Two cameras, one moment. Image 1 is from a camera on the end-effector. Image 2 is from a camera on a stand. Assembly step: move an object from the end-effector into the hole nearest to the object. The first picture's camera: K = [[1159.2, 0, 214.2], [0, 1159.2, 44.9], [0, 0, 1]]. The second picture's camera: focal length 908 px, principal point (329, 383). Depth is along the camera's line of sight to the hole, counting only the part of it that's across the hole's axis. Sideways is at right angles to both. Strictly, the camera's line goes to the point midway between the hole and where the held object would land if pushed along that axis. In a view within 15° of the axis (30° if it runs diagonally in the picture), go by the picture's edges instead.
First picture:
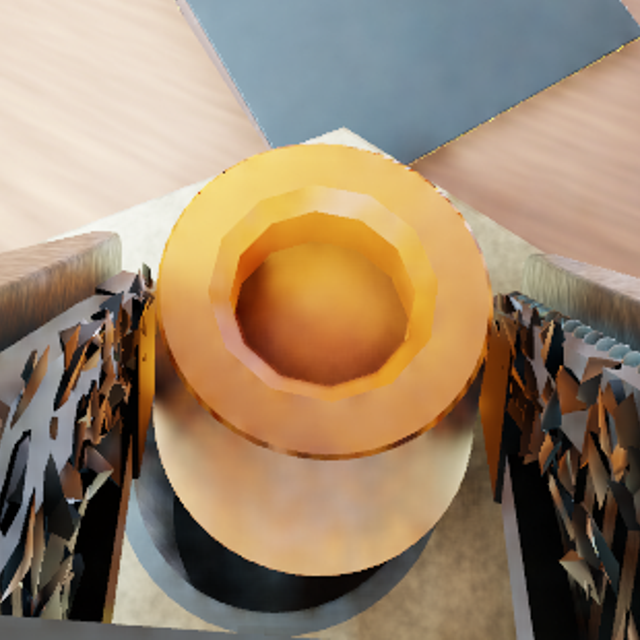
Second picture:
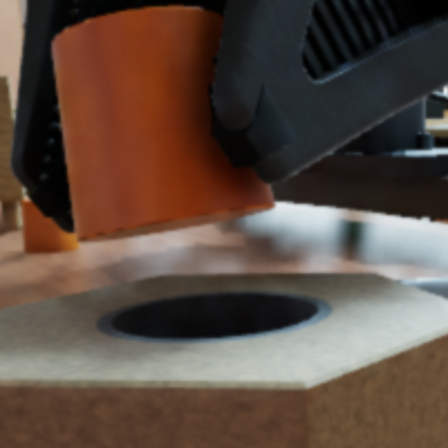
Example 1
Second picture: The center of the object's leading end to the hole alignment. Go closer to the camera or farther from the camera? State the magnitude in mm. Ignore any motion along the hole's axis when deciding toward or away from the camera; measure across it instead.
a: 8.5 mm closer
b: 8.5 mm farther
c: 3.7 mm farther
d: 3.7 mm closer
d

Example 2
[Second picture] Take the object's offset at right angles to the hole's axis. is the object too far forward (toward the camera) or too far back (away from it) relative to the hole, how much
too far back, 3.7 mm

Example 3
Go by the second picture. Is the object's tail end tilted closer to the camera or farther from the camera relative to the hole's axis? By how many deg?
9.1° farther

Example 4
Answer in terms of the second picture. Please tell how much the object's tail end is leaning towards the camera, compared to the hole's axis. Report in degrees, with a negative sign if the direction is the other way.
-9.1
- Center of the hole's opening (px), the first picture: (276, 451)
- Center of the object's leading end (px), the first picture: (311, 404)
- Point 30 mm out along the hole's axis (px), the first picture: (211, 331)
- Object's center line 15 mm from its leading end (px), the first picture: (317, 348)
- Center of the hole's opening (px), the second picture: (215, 314)
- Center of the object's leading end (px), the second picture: (177, 225)
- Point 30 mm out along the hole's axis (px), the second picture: (199, 106)
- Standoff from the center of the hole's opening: 13.2 mm
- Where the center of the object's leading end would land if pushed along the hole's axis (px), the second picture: (185, 311)
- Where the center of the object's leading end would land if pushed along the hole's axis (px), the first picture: (332, 452)
